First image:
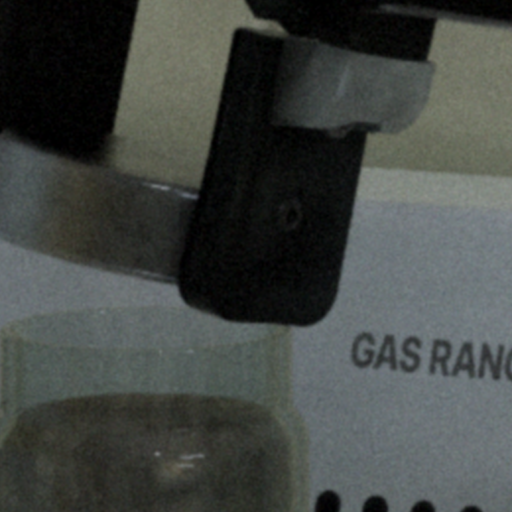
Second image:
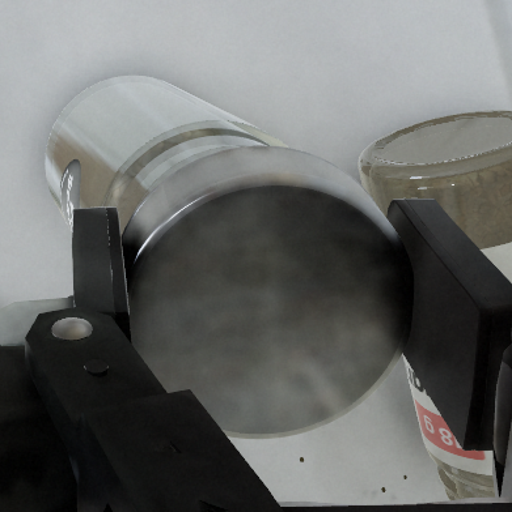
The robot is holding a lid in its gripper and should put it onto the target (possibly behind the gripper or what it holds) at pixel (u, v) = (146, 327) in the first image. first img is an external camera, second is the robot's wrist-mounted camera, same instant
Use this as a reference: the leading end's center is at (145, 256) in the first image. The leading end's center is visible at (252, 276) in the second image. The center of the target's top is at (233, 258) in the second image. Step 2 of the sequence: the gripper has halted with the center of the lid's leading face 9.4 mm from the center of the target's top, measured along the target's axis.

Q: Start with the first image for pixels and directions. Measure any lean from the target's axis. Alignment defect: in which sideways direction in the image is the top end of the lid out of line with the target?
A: Right

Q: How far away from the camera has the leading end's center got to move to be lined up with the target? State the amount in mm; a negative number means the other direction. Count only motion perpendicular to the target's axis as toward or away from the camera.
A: -0.4
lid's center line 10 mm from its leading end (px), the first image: (159, 183)
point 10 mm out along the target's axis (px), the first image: (145, 252)
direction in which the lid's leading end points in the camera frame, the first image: [-0.20, 0.98, 0.08]
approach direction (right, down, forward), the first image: [0.00, 1.00, 0.09]
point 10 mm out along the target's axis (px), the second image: (251, 276)
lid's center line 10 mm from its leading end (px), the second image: (264, 305)
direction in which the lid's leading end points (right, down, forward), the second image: [-0.01, -0.32, 0.95]
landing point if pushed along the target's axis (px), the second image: (235, 259)
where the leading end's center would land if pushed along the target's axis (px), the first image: (145, 327)
